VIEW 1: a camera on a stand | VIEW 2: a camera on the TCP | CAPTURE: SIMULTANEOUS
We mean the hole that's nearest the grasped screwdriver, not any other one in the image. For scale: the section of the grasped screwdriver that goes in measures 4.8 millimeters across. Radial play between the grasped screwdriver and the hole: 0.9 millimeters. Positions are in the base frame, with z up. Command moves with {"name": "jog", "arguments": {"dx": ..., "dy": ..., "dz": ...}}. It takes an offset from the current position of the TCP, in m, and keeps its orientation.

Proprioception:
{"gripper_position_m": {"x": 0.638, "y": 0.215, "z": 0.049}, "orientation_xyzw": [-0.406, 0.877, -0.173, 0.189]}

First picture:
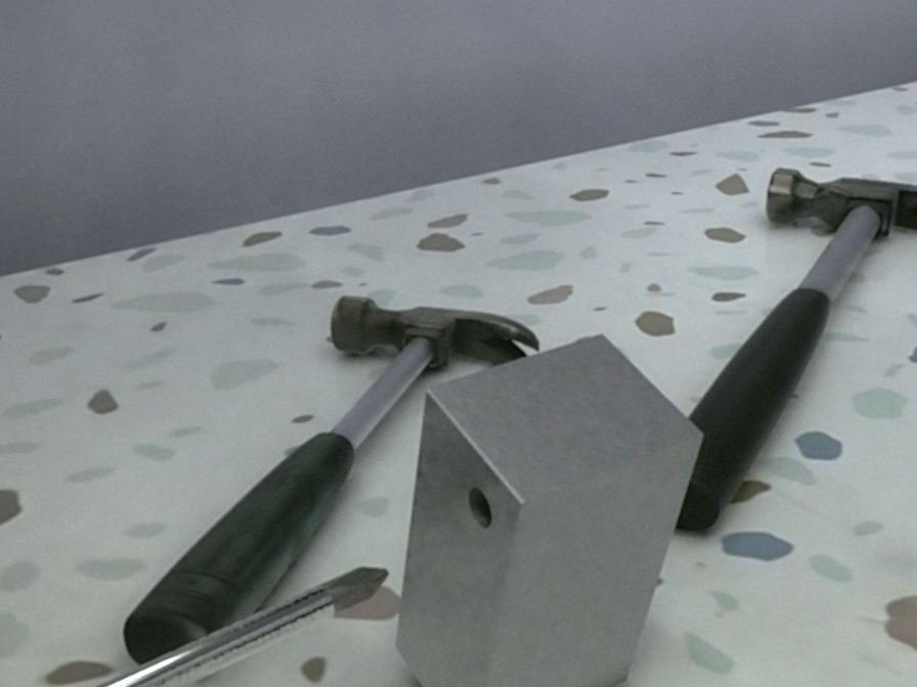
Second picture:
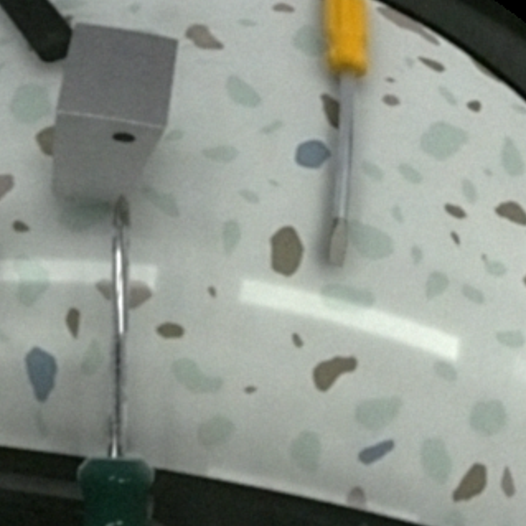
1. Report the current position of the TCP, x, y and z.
{"x": 0.638, "y": 0.215, "z": 0.049}
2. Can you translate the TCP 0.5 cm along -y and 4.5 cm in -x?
{"name": "jog", "arguments": {"dx": -0.045, "dy": -0.005, "dz": 0.000}}
